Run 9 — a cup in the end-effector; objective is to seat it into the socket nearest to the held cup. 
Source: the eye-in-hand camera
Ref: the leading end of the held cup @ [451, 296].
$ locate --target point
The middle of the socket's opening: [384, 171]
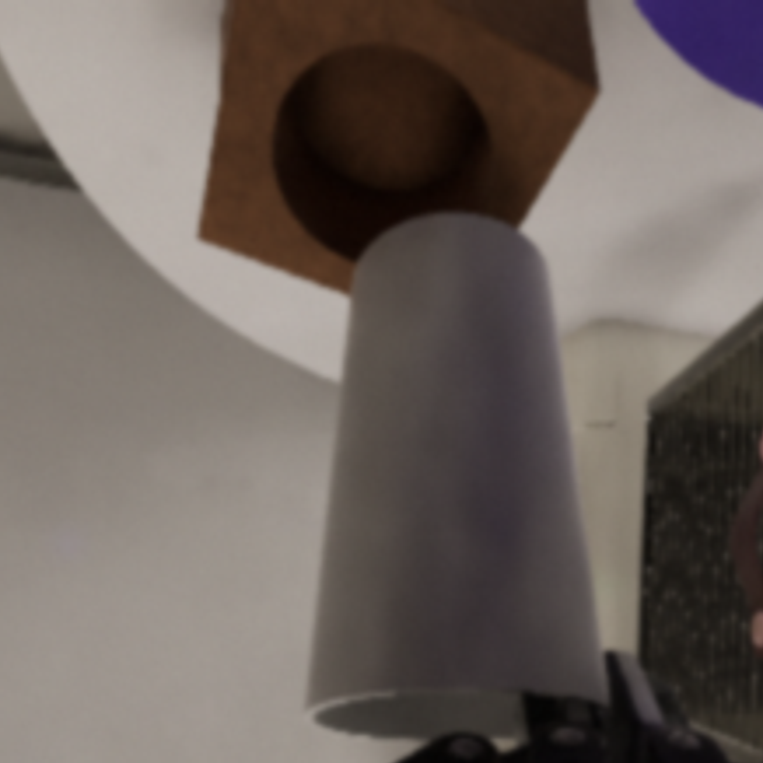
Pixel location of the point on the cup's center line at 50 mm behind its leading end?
[453, 465]
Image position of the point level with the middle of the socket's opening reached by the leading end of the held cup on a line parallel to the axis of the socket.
[451, 222]
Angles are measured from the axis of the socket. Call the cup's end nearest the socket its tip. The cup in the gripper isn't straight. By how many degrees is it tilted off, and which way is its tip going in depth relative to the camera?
8°, tip toward the camera
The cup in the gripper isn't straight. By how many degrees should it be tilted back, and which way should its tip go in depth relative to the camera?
8°, tip away from the camera
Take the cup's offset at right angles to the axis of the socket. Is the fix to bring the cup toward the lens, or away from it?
Toward the lens, 12.8 mm.
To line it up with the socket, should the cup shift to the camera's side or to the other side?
the camera's side
